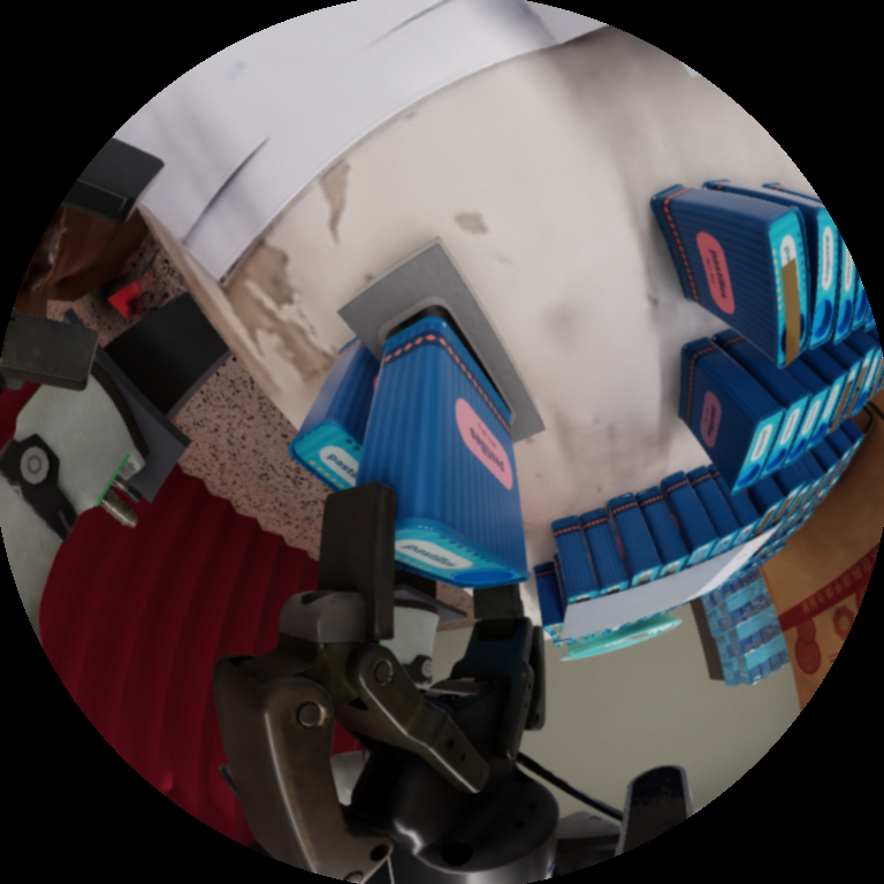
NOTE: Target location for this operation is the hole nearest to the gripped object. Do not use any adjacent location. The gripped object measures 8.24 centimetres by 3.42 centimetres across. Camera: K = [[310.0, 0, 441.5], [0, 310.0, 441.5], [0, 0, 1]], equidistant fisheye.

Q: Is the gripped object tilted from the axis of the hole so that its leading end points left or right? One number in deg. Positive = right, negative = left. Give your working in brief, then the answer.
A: Leading end at (453, 384)
50 mm back along its center line: (454, 466)
If it were straight, that would be at (457, 453)
The difference has a component of 3.9 px left
At about 2.47 px/mm, that's 3.9 / 2.47 = 1.6 mm
Its rear end leans asin(1.6 / 50) = 2° that way, so its leading end points right
Answer: 2

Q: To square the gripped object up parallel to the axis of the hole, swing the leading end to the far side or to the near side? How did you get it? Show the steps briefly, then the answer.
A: If it were straight, the gripped object would be seen about 33° from end-on
It's seen about 42° from end-on
Its rear end leans 42 - 33 = 9° to the far side, so its leading end points to the near side
Answer: Far side

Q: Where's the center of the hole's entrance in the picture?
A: (453, 380)

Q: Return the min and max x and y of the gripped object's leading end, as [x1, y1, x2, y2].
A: [385, 315, 509, 434]

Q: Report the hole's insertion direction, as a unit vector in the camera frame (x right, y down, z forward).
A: [0.00, -0.68, 0.73]

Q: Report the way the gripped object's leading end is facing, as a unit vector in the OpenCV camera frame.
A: [0.02, -0.80, 0.60]

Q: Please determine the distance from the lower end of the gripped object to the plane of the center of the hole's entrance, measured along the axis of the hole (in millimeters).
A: 7.2

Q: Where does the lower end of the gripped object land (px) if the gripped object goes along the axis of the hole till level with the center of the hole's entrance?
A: (453, 377)
